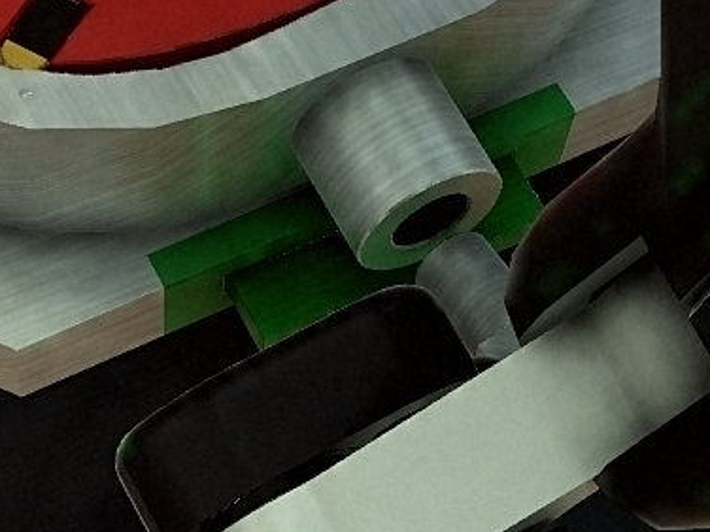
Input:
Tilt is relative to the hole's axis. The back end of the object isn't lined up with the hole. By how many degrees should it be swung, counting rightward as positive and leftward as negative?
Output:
-6.5°
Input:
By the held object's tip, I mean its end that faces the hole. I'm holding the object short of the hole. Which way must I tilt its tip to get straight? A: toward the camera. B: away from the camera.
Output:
A
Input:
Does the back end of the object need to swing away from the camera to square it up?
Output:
Yes
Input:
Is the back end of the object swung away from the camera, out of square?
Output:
No
